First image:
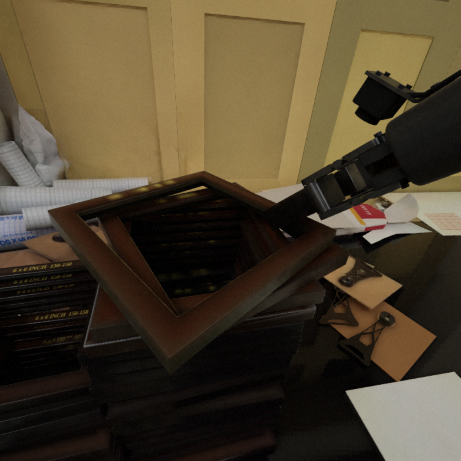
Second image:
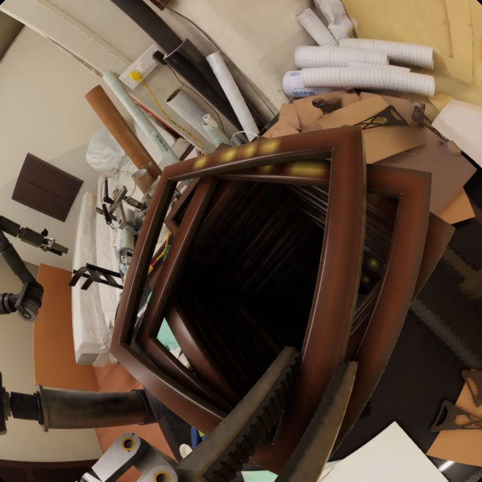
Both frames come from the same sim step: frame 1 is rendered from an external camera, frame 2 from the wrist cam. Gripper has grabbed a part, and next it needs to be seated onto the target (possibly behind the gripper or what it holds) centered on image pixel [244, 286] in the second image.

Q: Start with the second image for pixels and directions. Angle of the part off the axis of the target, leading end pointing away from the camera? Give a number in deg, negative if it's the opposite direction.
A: 1

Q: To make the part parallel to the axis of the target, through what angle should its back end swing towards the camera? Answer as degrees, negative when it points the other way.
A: -1

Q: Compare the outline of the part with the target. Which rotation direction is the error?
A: Counterclockwise

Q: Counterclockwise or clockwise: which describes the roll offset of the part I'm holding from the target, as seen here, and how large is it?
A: Counterclockwise, 11°.

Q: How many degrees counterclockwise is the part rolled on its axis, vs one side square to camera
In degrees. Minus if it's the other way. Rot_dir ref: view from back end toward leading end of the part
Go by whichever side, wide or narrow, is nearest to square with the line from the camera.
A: 6

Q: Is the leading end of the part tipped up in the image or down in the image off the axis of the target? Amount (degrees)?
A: 0°

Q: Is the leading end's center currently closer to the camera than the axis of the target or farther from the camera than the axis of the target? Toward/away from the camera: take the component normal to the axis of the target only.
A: farther
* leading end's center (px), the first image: [194, 234]
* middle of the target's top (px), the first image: [214, 230]
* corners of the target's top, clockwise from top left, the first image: [94, 211], [235, 181], [351, 251], [164, 350]
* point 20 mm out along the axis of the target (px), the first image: [215, 212]
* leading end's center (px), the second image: [213, 275]
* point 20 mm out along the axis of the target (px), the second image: [223, 279]
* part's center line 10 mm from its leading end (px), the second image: [203, 271]
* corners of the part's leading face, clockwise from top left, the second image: [175, 173], [365, 140], [304, 468], [122, 353]
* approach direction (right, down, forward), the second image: [0.57, 0.34, 0.75]
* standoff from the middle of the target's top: 4 mm
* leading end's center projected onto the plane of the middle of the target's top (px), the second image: [217, 277]
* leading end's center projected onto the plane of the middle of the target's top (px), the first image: [194, 238]

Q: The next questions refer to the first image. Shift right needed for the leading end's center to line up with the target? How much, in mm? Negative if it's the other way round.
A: 19

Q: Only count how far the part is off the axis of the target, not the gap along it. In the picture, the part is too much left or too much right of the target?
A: Too much left
